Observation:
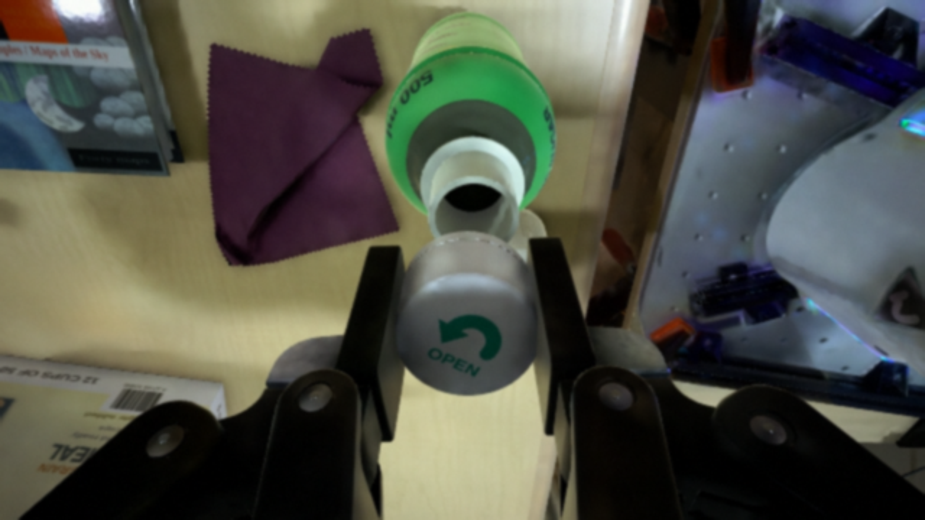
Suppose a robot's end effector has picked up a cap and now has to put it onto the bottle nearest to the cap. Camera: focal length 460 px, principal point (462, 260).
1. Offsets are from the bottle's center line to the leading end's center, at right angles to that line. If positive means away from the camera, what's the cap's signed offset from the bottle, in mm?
+6 mm
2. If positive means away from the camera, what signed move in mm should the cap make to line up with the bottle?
-6 mm
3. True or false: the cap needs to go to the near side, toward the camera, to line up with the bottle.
True
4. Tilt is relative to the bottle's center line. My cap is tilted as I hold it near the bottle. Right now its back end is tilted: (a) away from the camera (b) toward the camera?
b
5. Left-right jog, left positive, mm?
-2 mm
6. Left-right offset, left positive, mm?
2 mm
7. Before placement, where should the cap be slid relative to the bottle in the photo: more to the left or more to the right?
It should be slid more to the right.
